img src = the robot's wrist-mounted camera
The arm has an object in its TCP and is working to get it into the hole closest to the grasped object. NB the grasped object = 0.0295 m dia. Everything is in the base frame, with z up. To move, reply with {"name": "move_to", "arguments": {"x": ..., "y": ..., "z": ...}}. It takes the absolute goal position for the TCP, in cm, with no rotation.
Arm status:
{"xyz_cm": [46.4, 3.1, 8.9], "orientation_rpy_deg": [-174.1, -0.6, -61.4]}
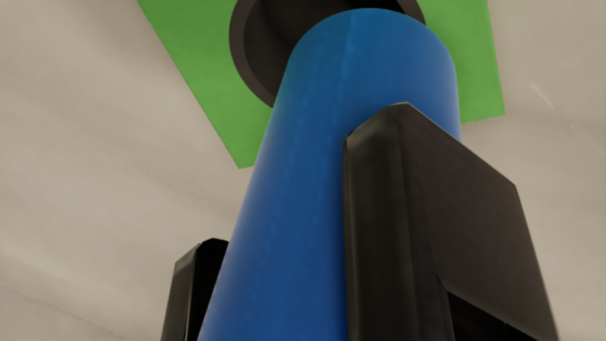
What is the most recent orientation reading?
[-174.1, -0.6, -61.4]

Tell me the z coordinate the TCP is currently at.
8.9
